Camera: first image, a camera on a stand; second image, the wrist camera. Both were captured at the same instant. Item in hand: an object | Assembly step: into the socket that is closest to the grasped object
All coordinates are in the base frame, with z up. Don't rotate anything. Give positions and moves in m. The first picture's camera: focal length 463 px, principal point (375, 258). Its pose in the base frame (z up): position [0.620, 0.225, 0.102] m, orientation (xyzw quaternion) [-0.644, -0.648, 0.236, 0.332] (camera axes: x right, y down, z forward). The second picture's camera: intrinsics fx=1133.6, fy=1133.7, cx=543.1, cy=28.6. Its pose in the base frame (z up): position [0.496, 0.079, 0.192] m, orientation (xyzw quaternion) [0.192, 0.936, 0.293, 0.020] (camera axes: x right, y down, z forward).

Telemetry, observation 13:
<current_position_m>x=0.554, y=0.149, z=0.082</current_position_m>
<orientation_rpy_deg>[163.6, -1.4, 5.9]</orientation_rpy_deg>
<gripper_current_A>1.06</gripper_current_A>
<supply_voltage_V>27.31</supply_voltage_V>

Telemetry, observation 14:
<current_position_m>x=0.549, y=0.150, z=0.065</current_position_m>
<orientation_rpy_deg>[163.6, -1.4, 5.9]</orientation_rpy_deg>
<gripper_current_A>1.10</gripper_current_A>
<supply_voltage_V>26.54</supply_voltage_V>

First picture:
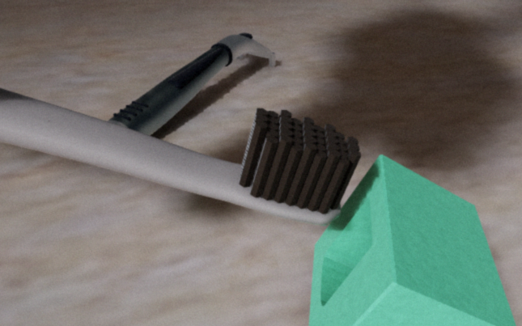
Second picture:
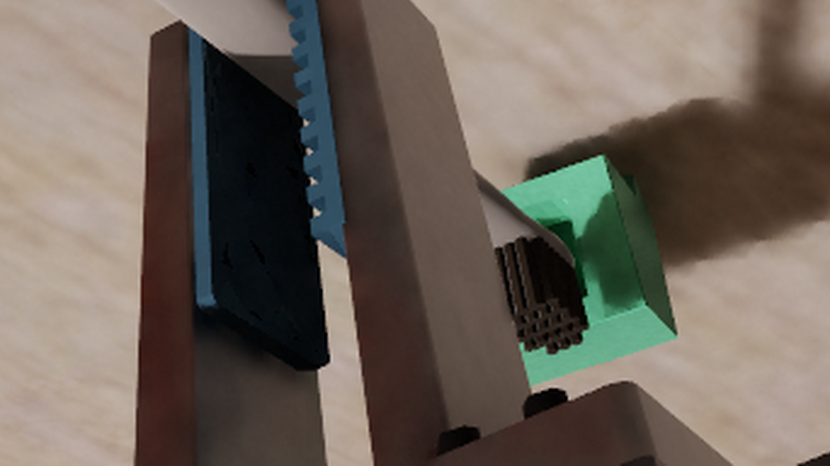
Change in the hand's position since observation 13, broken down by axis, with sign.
x=-0.005, y=0.001, z=-0.017
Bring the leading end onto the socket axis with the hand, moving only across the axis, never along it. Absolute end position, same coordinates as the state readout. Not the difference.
x=0.553, y=0.144, z=0.053
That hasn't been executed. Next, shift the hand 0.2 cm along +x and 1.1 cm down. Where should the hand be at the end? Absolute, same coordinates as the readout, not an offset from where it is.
x=0.551, y=0.150, z=0.054
